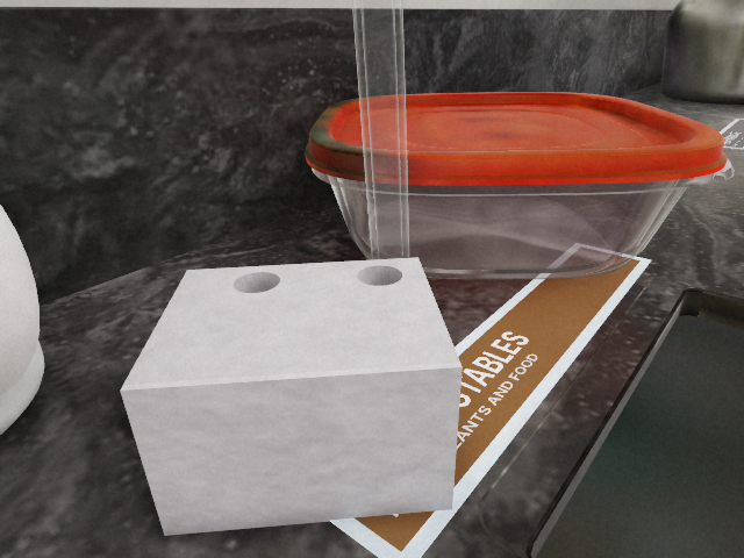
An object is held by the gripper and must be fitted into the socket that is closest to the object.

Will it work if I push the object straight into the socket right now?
No. Tilt the object's top 2 degrees right and 5 degrees farther from the camera, pivoting on its lower end. Shift the object 2.8 mm left and 6.1 mm closer to the camera. Then slide it straight in.
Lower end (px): [390, 254]
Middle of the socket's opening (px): [379, 275]
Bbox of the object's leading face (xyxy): [371, 245, 410, 264]
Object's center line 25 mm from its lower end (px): [385, 158]
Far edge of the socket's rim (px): [379, 265]
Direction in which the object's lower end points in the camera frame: [0.06, 0.85, 0.53]
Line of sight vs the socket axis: 64 degrees
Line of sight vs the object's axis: 61 degrees
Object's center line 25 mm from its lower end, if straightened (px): [389, 155]
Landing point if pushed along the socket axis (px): [390, 264]
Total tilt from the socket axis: 6 degrees
